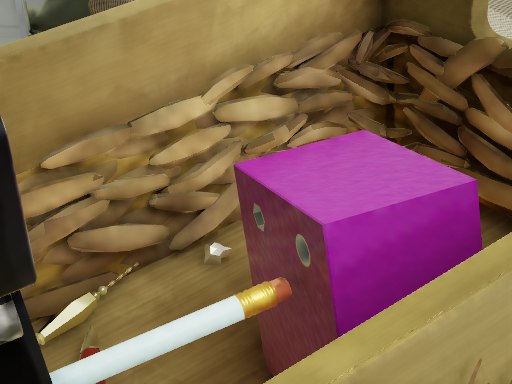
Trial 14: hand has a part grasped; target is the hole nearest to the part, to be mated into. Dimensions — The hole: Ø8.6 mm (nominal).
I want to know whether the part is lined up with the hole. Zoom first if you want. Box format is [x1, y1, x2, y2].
[180, 190, 360, 370]
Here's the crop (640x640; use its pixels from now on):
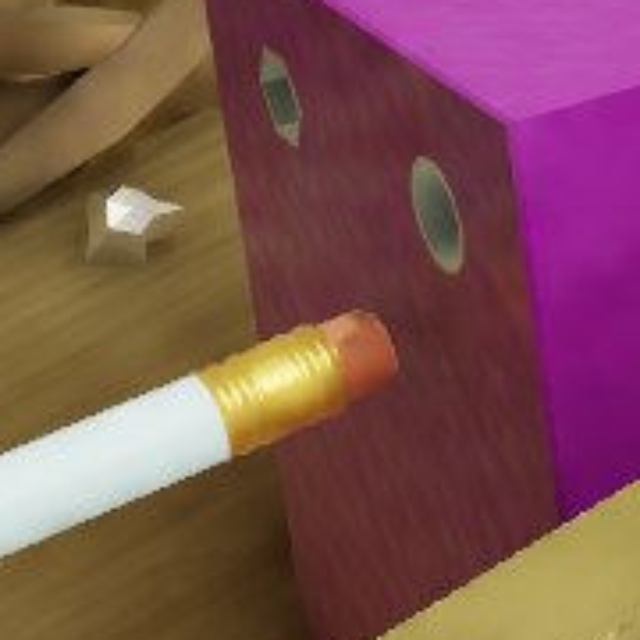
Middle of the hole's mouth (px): (437, 215)
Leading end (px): (380, 343)
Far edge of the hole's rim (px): (420, 220)
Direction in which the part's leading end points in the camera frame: [0.88, -0.34, 0.33]
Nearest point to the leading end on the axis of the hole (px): (368, 235)
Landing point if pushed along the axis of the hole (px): (448, 322)
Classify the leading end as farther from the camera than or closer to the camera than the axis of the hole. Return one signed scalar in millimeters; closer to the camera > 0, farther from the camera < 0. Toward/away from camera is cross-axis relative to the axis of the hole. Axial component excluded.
-5
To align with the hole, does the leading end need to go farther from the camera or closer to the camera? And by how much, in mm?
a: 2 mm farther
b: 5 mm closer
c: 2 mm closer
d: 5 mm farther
b
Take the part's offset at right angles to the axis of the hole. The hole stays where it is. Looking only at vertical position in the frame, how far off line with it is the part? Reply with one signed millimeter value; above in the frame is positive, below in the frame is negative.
-9 mm
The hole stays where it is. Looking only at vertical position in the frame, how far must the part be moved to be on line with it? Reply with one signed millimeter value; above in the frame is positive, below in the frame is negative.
+9 mm
